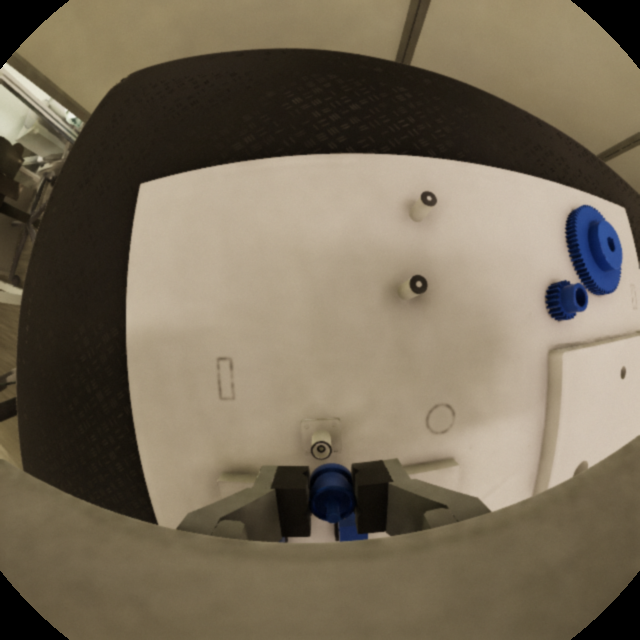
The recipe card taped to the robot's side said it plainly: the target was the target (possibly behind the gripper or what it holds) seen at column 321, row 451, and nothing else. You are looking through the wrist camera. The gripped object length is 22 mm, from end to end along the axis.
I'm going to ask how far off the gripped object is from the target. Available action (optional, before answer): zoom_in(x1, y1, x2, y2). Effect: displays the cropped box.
zoom_in(270, 420, 390, 540)
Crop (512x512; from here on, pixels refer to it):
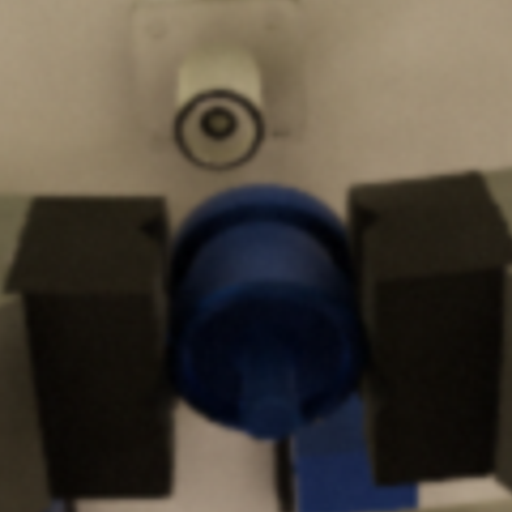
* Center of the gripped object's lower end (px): (260, 261)
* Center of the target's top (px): (219, 132)
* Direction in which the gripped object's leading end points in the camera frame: [0.01, 0.06, 1.00]
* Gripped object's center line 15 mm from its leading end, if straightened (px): (267, 363)
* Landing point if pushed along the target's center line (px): (254, 160)
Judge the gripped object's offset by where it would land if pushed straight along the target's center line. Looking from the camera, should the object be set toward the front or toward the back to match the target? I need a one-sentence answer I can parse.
It should be set toward the front.
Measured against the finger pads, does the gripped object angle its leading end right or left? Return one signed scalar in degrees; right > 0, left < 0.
0
